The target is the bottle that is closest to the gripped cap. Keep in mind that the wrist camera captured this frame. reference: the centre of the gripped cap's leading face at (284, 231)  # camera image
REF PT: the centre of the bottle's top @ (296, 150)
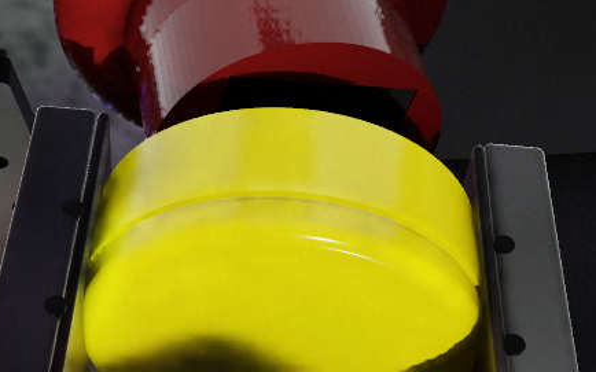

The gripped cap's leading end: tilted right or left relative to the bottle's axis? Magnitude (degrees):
Right, 13°

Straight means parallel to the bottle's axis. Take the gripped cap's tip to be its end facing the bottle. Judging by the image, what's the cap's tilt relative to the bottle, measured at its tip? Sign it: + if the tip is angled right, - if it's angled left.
13°

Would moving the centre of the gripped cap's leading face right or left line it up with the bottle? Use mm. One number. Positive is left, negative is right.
-3

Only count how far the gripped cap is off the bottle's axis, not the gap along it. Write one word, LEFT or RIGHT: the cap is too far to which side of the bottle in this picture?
LEFT

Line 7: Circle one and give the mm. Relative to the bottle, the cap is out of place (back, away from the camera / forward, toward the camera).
Back, away from the camera, 3 mm

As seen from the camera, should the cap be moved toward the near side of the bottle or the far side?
near

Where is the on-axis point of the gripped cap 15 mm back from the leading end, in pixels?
(277, 357)

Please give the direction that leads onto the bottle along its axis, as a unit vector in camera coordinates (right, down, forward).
[-0.16, -0.68, 0.71]

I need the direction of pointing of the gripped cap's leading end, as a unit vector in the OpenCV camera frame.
[0.08, -0.71, 0.70]

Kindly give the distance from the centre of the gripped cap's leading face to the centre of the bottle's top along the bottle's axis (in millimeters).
8 mm

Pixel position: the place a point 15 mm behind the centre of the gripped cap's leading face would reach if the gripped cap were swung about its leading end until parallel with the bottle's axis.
(314, 354)

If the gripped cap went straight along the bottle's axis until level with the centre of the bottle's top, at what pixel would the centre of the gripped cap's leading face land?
(270, 174)
